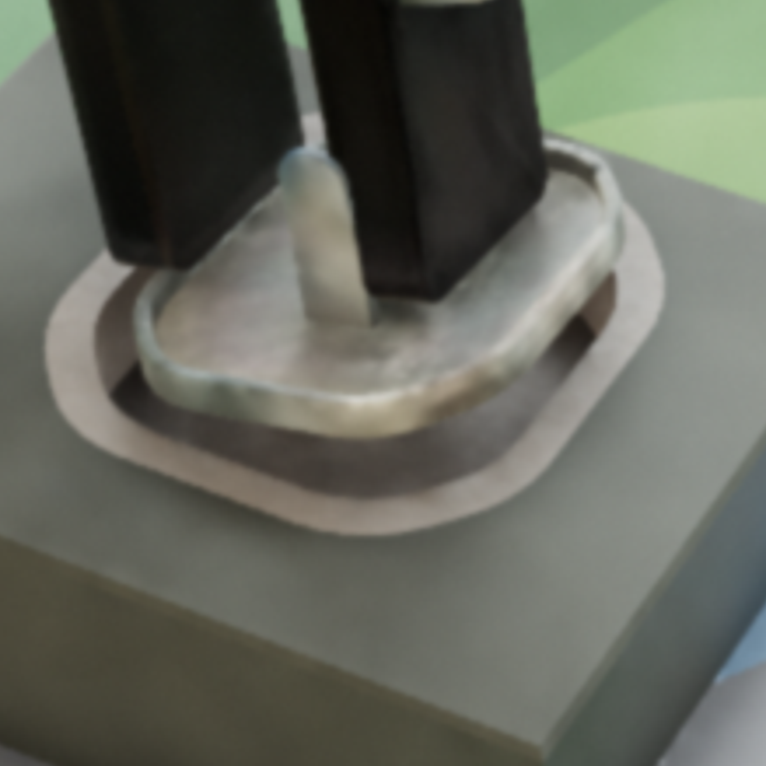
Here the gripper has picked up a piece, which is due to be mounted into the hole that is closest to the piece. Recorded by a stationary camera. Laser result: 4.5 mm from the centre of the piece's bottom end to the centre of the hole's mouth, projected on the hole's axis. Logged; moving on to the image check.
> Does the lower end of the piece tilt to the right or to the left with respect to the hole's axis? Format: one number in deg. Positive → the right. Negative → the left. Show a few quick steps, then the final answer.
Lower end at (384, 292)
10 mm back along its center line: (363, 186)
If it were straight, that would be at (387, 193)
The difference has a component of 24.2 px to the left
At about 12.74 px/mm, that's 24.2 / 12.74 = 1.9 mm
Its top leans asin(1.9 / 10) = 11° that way, so its lower end points to the right
So: +11
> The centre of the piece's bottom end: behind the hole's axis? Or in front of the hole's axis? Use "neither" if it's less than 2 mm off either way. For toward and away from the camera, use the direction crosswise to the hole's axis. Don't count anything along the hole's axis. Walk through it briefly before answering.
Lower end at (384, 292), hole at (357, 310)
Gap along the axis ≈ 4.5 mm
Pushed straight in, it lands at (382, 335)
Its miss has a component of 23.3 px toward the viewer
Scale that way ≈ 7.92 px/mm
Offset = 23.3 / 7.92 = 2.9 mm
So: In front
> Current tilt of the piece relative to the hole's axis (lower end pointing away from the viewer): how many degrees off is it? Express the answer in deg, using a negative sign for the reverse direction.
-7
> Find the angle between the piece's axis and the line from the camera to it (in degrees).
58
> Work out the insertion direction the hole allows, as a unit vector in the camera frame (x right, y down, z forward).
[0.00, 0.76, 0.65]
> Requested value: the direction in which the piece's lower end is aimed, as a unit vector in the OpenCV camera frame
[0.18, 0.83, 0.53]
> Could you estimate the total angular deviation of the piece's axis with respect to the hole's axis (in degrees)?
13
